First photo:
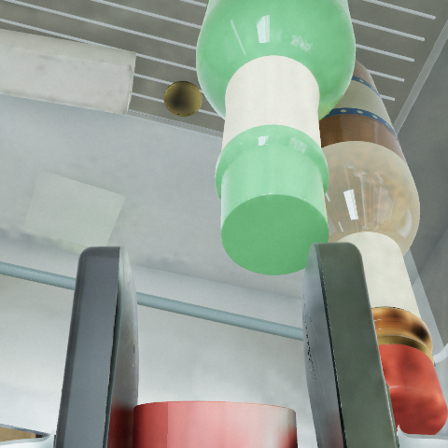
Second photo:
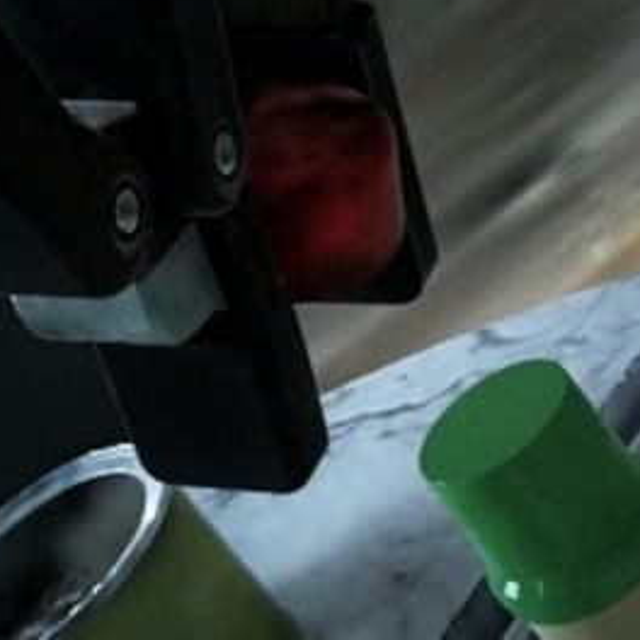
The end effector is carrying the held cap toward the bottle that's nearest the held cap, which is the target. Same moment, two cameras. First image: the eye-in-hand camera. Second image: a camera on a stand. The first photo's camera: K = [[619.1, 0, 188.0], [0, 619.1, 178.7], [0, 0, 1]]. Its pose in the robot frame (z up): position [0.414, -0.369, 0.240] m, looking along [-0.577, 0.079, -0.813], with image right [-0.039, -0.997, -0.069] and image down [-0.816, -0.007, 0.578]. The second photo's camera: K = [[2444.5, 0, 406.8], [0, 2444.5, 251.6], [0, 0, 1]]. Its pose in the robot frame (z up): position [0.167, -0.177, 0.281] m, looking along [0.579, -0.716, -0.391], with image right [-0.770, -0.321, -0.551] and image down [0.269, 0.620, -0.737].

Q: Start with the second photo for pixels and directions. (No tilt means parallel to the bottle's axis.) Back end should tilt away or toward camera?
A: away
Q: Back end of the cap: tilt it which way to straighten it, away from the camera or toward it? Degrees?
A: Away from the camera, 19.1°
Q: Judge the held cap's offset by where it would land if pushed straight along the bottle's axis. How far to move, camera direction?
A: 10 mm away from the camera.
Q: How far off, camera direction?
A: 10 mm too close to the camera.
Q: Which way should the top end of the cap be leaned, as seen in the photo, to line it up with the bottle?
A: Left
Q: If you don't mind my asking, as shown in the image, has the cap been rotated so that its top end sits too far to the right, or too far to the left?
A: Its top end sits 22.1° too far to the right.
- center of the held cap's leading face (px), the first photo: [214, 409]
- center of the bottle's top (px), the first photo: [274, 236]
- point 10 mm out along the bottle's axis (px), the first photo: [276, 272]
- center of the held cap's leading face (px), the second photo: [294, 235]
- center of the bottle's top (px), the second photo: [491, 419]
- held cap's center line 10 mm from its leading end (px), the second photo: [282, 162]
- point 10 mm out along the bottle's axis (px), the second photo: [446, 359]
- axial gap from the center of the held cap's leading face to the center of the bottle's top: 38 mm
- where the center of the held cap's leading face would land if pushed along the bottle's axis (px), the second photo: [479, 476]
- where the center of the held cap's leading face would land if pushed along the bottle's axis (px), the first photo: [220, 244]
